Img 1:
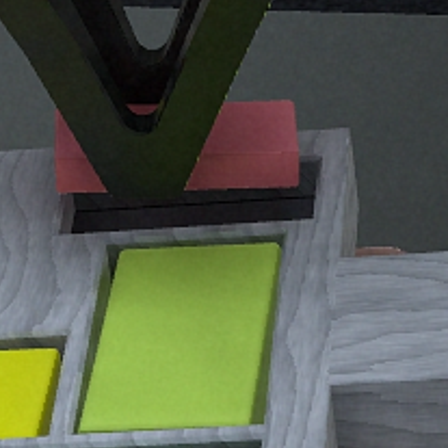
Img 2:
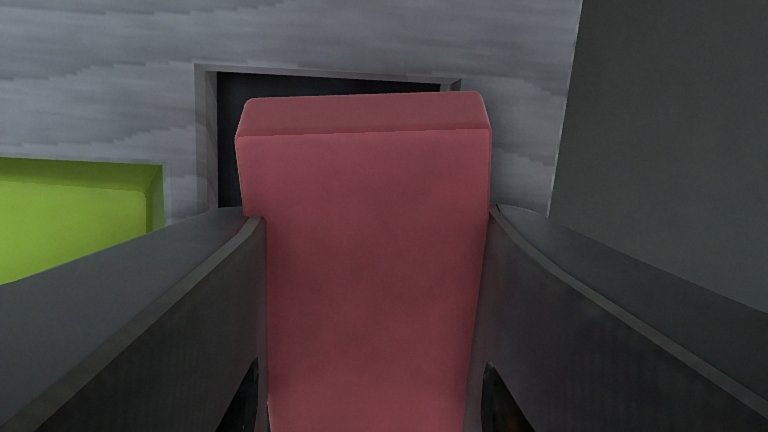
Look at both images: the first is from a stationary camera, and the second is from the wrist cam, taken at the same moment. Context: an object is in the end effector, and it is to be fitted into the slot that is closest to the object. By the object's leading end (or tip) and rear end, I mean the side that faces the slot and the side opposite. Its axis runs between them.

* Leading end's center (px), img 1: (176, 164)
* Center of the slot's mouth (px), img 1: (188, 194)
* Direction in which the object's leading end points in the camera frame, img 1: [0.05, 0.86, 0.52]
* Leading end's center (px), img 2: (372, 308)
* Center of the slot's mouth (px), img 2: (318, 307)
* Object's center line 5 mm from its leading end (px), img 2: (372, 342)
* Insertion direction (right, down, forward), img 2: [-0.04, -0.42, 0.91]
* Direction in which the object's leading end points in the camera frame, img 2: [-0.02, -0.51, 0.86]
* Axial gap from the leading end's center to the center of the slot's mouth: 3.5 mm
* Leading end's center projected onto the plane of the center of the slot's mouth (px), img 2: (371, 290)
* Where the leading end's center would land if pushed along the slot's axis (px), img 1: (178, 181)
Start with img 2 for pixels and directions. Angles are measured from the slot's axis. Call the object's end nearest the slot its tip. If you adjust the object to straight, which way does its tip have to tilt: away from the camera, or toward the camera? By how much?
Away from the camera, 6 degrees
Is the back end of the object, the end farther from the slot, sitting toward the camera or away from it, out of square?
Away from it
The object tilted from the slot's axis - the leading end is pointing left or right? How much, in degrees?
Right, 1°
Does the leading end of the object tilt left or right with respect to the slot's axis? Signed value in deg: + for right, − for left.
1
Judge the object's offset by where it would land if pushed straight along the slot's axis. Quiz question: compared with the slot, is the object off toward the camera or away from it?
Toward it
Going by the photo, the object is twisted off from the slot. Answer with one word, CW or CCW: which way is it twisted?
CCW
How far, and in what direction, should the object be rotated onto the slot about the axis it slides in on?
6 degrees clockwise
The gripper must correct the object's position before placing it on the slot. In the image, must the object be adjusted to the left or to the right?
To the left
